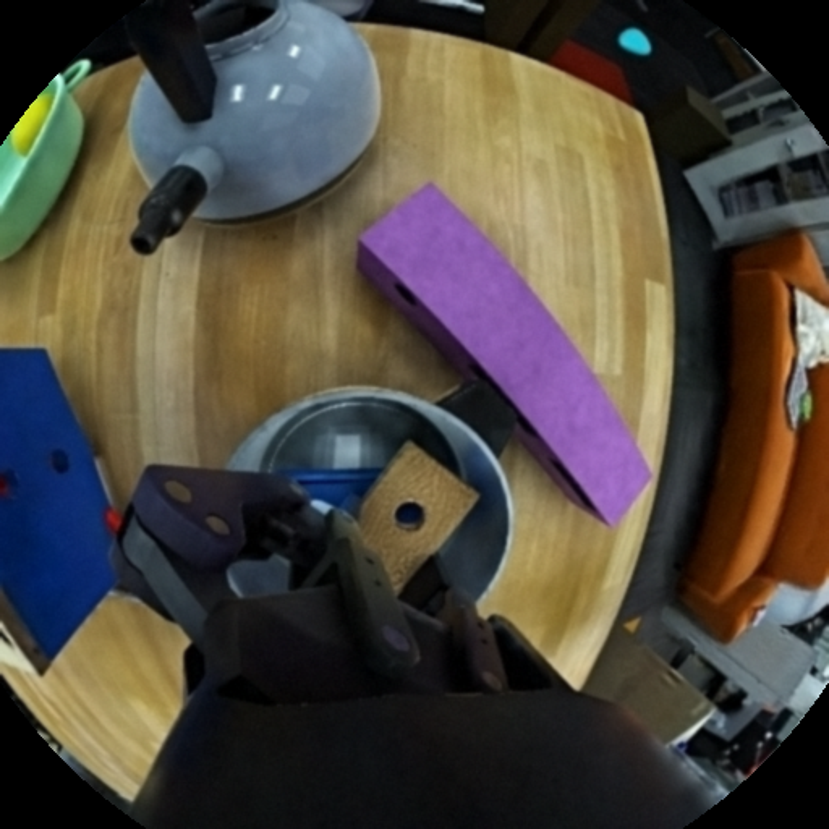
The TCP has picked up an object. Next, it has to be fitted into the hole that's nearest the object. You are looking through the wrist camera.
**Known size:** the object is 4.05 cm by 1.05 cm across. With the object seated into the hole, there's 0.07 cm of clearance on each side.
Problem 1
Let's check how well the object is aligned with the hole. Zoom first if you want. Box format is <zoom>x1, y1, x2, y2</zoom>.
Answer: <zoom>330, 320, 590, 580</zoom>
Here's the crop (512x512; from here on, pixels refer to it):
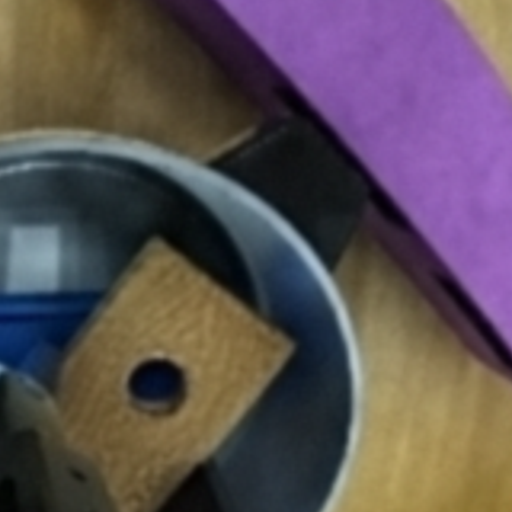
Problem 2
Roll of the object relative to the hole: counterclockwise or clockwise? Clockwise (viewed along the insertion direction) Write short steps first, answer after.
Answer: Across its leading end, its midline runs from [156, 235] to [293, 339]
Matched to the hole, that would run from [158, 236] to [288, 335]
So it's rolled about 10° counterclockwise
Answer: Counterclockwise
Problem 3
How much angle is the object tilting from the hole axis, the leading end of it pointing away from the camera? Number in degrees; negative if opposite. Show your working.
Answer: If it were straight, the object would be seen about 91° from end-on
It's seen about 90° from end-on
Its rear end leans 91 - 90 = 1° closer to the camera, so its leading end points farther from the camera
Answer: 1
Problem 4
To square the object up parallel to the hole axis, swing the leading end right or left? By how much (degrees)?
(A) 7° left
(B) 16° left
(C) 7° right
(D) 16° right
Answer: C
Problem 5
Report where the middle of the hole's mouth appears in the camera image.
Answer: [345, 162]
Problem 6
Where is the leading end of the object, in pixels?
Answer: [226, 289]
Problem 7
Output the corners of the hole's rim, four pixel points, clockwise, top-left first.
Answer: [280, 97], [299, 98], [407, 225], [384, 216]
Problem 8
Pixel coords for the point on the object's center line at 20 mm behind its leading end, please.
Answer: [172, 358]
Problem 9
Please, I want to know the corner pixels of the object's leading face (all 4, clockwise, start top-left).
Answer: [154, 233], [287, 334], [300, 344], [158, 236]
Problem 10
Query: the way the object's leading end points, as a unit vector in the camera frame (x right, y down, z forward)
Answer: [0.61, -0.79, 0.06]
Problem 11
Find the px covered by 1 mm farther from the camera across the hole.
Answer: 1.0
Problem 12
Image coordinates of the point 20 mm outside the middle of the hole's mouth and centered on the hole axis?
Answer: [288, 223]
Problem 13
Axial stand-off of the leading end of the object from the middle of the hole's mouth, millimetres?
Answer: 40.9 mm
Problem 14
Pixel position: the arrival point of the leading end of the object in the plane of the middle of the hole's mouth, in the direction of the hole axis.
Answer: [349, 159]
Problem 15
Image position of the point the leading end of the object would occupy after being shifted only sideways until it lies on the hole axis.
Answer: [226, 288]
